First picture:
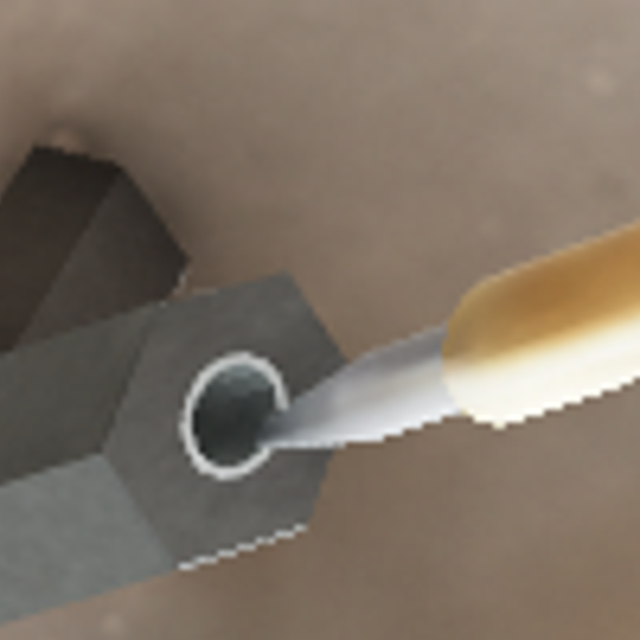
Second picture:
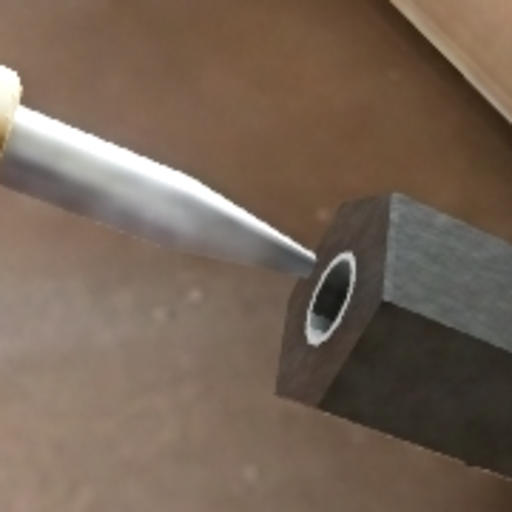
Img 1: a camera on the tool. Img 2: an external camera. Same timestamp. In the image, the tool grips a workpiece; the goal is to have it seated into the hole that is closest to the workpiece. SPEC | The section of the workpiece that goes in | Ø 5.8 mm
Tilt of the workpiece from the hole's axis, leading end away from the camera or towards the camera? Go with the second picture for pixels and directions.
away
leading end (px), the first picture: (268, 433)
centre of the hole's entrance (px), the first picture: (234, 415)
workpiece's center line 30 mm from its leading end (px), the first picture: (543, 334)
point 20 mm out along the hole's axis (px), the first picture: (436, 350)
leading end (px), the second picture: (309, 266)
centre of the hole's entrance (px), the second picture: (330, 298)
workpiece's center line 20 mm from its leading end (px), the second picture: (74, 172)
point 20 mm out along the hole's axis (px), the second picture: (95, 203)
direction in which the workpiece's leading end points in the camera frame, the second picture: [0.86, 0.31, 0.41]
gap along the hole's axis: 2.3 mm
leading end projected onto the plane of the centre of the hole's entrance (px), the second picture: (334, 276)
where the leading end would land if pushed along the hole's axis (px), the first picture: (245, 441)
